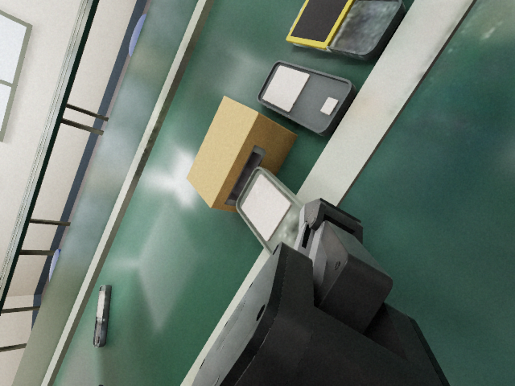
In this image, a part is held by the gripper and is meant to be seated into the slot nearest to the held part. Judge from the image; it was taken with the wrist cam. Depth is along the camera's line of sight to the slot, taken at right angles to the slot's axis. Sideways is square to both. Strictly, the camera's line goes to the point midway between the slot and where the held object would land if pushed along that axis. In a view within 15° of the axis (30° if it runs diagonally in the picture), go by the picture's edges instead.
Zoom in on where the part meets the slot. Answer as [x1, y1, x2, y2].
[190, 80, 350, 240]
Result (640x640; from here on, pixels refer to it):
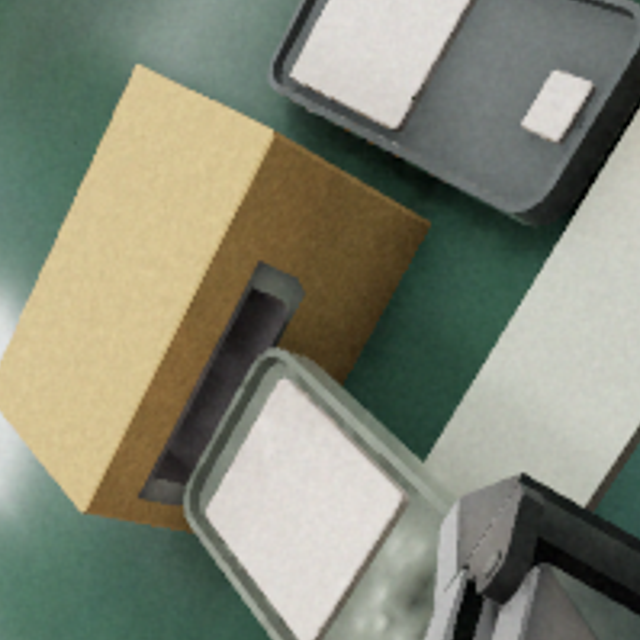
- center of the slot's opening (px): [223, 391]
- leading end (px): [237, 426]
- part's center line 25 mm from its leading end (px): [286, 482]
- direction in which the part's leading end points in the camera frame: [-0.48, -0.53, 0.70]
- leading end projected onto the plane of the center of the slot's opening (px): [234, 424]
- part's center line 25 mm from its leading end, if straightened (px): [294, 476]

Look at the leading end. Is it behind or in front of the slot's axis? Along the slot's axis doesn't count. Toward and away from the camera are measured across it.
behind

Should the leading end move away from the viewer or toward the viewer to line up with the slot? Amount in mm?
10.1 mm toward

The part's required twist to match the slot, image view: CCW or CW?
CW

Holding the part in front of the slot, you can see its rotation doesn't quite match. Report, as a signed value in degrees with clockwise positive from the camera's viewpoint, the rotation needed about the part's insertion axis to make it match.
+2 degrees

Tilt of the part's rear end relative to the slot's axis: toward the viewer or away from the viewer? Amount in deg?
1° toward
